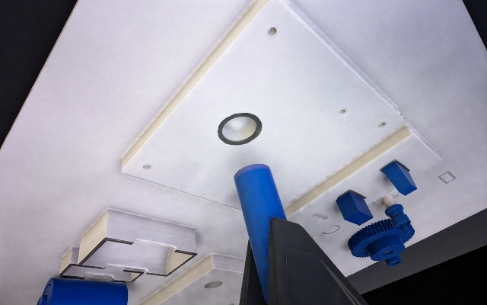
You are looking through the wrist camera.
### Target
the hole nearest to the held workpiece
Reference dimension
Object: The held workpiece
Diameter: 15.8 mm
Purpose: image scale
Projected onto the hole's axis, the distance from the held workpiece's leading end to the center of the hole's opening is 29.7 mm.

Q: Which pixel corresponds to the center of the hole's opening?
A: (239,129)
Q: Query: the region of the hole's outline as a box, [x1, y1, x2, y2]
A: [222, 116, 256, 142]
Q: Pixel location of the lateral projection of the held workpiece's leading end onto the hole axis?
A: (252,178)
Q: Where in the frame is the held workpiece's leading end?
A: (251,173)
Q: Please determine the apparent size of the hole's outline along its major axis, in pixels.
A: 35 px
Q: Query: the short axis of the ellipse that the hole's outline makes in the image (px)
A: 25 px
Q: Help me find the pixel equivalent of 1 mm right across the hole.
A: 2.1
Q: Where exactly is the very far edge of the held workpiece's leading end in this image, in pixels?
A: (253,181)
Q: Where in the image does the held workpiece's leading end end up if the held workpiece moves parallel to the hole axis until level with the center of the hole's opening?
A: (238,124)
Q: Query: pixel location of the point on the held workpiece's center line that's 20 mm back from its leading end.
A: (264,217)
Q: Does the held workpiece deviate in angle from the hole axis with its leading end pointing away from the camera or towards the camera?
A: Towards
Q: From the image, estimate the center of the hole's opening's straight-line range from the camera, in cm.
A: 15.6 cm
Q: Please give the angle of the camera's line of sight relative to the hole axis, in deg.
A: 46°
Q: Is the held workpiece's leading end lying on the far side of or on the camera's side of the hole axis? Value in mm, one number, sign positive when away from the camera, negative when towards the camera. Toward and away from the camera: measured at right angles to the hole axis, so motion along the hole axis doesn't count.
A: -4
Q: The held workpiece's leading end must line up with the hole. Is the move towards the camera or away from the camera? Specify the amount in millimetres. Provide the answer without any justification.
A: Away, 4 mm
